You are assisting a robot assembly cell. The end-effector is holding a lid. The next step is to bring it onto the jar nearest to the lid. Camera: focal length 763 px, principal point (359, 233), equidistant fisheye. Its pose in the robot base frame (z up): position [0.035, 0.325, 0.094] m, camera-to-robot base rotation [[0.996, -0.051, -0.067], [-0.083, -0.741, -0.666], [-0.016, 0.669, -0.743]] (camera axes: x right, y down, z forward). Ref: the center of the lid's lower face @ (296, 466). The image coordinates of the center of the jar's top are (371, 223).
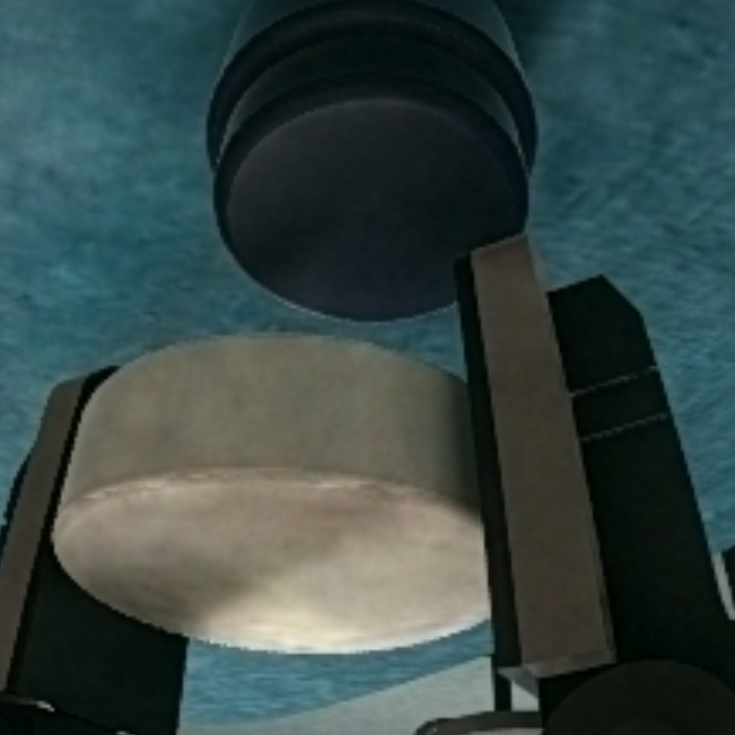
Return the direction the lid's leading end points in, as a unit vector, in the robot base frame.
[-0.01, 0.01, -1.00]

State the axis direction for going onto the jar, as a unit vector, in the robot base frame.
[0.00, 0.00, -1.00]

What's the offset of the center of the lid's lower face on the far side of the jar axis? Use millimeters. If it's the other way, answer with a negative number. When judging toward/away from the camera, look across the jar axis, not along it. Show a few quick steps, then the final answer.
Leading end at (296, 466), jar at (371, 223)
Gap along the axis ≈ 24.9 mm
Pushed straight on, it lands at (311, 276)
Its miss has a component of 55.5 px further from the camera
Scale that way ≈ 6.62 px/mm
Offset = 55.5 / 6.62 = 8.4 mm
=> 8.4

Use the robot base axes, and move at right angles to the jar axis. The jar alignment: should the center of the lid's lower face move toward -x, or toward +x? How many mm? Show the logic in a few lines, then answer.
Move to the right ≈ 6.3 mm, along [0.99, -0.13, 0.00]
Move further from the camera ≈ -8.4 mm, along [-0.13, -0.99, 0.00]
x: 6.3 × 0.99 + -8.4 × -0.13 = 7.3 mm
=> 7.3 mm +x

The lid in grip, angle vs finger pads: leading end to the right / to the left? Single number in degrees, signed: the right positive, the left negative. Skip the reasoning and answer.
0

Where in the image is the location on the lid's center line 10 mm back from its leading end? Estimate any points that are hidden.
(290, 565)

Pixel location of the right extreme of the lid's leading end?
(510, 471)

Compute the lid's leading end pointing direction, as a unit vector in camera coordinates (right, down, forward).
[0.01, -0.68, 0.74]

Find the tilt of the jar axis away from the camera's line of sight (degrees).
41

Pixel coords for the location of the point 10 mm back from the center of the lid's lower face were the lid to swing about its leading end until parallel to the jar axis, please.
(288, 565)

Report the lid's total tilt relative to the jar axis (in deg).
1

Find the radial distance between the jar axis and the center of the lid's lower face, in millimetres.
10.5
